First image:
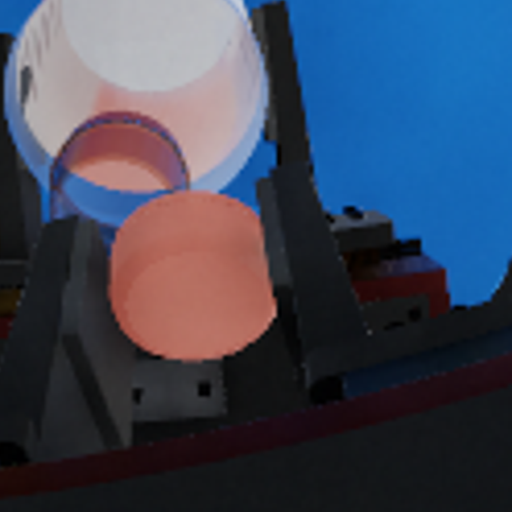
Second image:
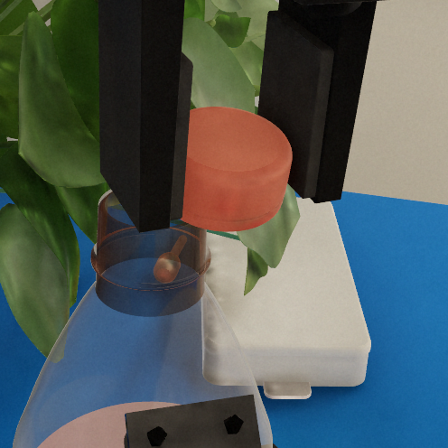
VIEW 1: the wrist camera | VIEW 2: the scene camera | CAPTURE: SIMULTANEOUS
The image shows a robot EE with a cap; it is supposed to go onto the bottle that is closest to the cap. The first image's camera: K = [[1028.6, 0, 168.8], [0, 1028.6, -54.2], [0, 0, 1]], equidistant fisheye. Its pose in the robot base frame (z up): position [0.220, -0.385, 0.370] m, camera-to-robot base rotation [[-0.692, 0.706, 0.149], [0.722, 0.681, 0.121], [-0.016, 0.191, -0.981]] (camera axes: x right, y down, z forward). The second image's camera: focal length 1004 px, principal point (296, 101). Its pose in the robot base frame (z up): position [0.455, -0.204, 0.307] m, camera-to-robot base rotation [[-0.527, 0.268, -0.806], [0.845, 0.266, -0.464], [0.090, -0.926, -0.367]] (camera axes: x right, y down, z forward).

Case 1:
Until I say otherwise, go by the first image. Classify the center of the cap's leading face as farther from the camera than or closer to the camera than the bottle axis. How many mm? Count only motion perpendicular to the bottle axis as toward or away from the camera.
farther, 3.9 mm
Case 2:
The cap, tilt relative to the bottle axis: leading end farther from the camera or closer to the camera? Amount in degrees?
closer, 11 degrees
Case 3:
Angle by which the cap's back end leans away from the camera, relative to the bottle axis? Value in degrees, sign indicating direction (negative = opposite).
11
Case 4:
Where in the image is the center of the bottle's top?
(114, 215)
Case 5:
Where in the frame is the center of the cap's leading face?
(192, 252)
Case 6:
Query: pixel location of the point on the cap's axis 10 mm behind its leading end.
(195, 287)
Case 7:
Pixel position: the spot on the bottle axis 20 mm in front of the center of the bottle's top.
(107, 266)
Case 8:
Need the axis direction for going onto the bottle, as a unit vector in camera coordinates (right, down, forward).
[0.02, -0.19, 0.98]
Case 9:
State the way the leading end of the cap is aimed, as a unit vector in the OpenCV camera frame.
[-0.03, -0.37, 0.93]
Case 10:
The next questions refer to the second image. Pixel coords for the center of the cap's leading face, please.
(219, 191)
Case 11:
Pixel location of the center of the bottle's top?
(153, 204)
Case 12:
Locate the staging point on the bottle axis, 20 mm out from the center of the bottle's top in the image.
(156, 125)
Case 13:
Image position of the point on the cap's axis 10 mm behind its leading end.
(225, 156)
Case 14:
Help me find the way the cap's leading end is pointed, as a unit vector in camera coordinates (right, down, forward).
[-0.17, 0.84, 0.52]
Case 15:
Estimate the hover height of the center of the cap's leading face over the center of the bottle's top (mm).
5.6 mm
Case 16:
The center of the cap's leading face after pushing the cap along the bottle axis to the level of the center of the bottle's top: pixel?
(217, 212)
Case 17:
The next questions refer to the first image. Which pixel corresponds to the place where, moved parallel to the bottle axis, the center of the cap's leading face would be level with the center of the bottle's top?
(192, 239)
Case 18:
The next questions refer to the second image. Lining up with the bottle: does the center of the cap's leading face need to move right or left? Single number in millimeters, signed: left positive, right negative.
15.0
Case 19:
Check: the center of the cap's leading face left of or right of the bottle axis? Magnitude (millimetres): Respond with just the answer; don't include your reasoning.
right, 15.0 mm
